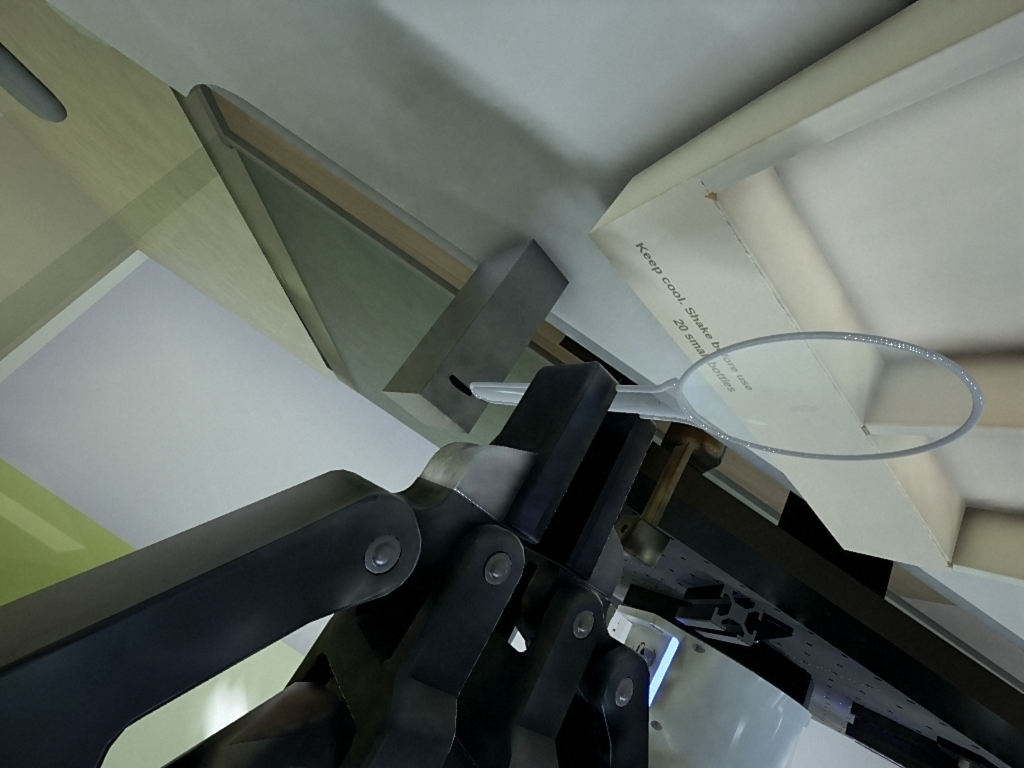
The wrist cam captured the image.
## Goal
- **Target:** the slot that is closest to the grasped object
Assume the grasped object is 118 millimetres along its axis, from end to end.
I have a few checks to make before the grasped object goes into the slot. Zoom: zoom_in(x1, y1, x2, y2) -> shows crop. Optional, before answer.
zoom_in(400, 330, 540, 470)
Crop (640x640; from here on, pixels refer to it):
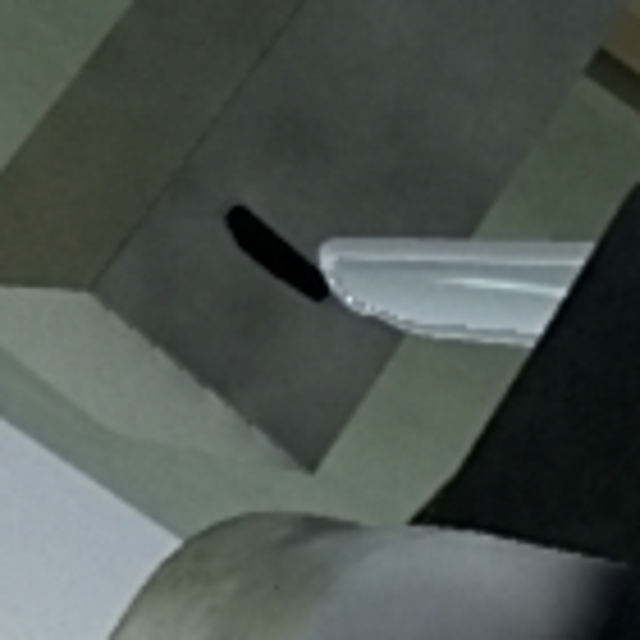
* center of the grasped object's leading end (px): [346, 289]
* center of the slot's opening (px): [276, 256]
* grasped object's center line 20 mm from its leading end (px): [496, 296]
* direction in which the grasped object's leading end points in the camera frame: [-0.56, 0.00, 0.83]
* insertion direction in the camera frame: [-0.55, -0.01, 0.83]
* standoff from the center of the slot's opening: 17.4 mm
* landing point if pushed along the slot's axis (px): [242, 284]
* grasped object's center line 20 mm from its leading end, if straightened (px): [493, 297]

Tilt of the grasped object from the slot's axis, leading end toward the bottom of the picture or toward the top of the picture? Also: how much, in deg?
0°

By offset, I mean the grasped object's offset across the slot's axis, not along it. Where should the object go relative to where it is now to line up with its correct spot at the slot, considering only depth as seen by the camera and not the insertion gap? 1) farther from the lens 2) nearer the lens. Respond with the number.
1

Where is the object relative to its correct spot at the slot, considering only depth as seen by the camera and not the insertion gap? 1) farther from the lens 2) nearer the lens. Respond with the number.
2

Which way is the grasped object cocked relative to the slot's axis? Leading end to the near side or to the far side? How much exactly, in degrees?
near side, 1°

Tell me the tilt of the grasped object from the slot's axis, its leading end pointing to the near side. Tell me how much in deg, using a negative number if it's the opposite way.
1
